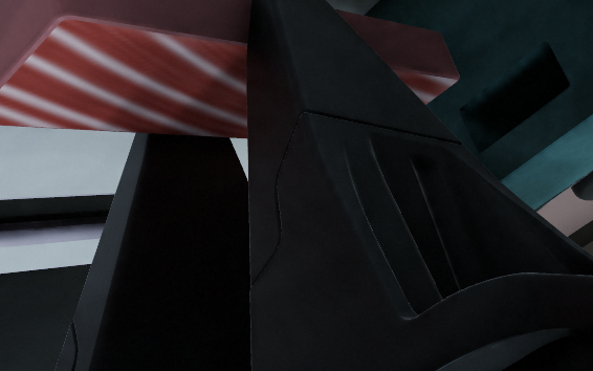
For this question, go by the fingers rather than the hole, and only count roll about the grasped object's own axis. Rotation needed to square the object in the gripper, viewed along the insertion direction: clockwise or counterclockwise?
Counterclockwise
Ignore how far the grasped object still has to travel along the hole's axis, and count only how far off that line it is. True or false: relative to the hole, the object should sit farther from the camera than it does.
False
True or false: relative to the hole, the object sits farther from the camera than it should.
True
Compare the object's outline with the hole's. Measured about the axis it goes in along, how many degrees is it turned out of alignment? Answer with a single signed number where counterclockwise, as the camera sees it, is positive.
-2 degrees
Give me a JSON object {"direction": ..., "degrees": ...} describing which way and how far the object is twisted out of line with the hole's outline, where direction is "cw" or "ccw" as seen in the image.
{"direction": "cw", "degrees": 2}
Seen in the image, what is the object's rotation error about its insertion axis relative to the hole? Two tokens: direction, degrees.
clockwise 2
